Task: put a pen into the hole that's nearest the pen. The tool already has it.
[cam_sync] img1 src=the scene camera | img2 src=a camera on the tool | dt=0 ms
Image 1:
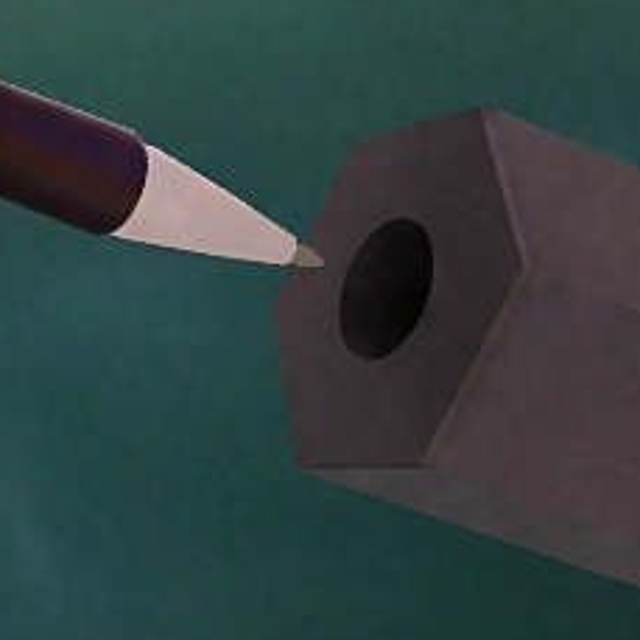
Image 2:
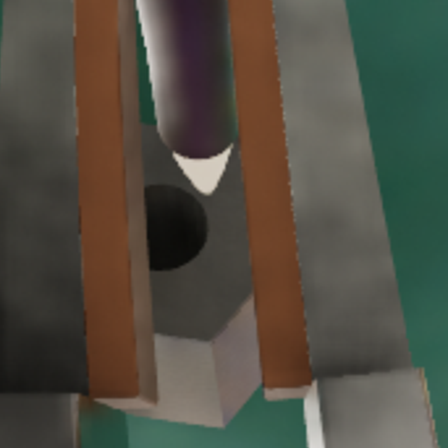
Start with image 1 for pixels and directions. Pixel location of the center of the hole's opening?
x=384, y=288

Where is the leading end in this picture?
x=321, y=263

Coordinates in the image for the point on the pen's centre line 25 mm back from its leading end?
x=68, y=166

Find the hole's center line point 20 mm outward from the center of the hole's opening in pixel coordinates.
x=176, y=209

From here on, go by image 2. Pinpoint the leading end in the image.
x=207, y=193

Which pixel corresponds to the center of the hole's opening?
x=160, y=226

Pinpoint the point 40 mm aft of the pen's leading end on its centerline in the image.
x=189, y=41

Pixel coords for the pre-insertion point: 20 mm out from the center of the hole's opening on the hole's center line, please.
x=147, y=163

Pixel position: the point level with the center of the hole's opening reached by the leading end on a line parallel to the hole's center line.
x=208, y=199

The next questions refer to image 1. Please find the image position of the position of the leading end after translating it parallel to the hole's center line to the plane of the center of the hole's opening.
x=340, y=270

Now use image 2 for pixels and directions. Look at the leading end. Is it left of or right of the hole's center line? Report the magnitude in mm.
right, 6.5 mm

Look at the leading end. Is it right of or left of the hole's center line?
right

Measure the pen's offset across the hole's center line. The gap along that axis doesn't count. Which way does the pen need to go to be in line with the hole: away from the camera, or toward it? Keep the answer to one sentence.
It needs to go toward the camera.

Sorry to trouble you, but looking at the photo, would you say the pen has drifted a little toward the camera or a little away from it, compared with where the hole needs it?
away

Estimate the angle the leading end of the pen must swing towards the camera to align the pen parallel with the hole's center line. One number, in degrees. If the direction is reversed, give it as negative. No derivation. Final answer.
0

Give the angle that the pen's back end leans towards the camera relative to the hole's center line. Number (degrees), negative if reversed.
0
